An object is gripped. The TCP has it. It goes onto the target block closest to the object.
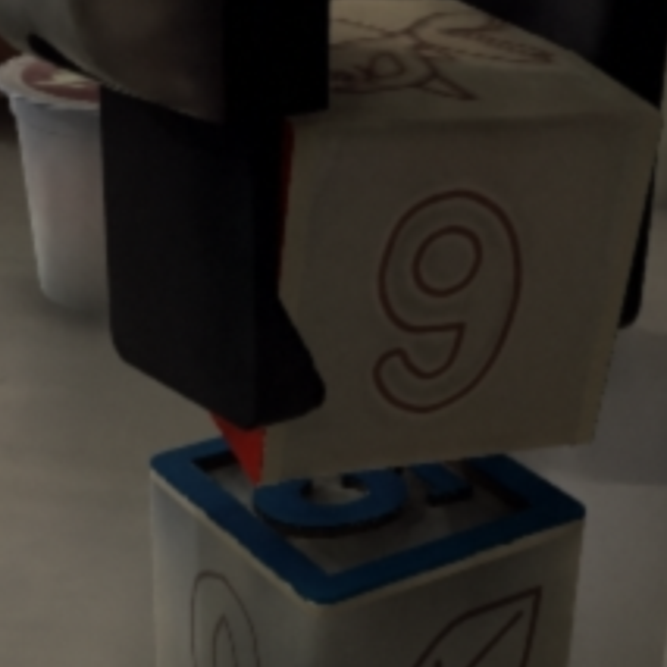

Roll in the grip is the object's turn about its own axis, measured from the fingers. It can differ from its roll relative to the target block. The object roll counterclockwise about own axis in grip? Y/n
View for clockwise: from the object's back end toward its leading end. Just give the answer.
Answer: no
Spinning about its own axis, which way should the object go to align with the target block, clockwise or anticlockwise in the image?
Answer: It should go anticlockwise.
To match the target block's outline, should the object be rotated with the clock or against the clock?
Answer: against
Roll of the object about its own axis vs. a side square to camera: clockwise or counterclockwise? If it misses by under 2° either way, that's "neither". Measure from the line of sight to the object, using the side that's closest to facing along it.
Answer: counterclockwise
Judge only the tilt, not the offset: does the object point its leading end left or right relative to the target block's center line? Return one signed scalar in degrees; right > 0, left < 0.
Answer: -4
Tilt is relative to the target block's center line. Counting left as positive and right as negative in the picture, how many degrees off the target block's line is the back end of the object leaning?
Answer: -4°
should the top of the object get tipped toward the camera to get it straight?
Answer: no
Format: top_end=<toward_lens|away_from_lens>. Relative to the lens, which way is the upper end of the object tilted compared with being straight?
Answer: top_end=toward_lens
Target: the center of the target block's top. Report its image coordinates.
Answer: (364, 481)
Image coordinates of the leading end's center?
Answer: (361, 381)
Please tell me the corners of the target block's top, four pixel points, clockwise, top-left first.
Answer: (142, 454), (403, 385), (595, 508), (314, 604)
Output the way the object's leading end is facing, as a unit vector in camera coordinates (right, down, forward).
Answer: [-0.11, 0.85, 0.52]
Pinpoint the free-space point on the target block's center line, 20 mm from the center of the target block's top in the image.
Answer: (374, 276)
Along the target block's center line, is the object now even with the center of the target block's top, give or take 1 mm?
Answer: no
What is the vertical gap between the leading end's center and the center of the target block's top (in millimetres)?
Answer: 10 mm
